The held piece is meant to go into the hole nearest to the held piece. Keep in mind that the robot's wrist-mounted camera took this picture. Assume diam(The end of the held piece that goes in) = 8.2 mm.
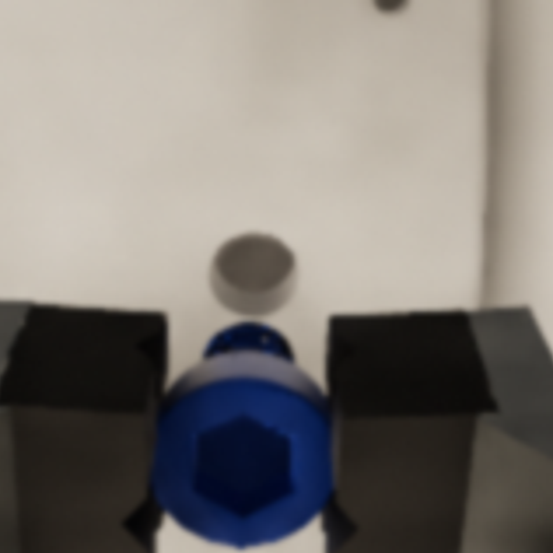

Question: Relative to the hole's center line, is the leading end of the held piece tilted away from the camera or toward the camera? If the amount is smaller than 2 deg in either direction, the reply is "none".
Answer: away
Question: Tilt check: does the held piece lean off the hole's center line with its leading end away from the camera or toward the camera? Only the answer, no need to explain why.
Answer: away
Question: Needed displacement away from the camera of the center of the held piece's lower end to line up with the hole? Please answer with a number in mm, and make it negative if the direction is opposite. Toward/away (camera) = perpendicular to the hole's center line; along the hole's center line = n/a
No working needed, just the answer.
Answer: -4.0
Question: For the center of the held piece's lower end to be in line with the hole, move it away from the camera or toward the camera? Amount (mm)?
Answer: toward, 4.0 mm
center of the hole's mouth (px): (254, 274)
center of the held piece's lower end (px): (248, 364)
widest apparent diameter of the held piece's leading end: 94 px
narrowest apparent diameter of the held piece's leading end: 86 px
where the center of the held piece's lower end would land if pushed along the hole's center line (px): (250, 311)
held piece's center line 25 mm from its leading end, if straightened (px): (244, 475)
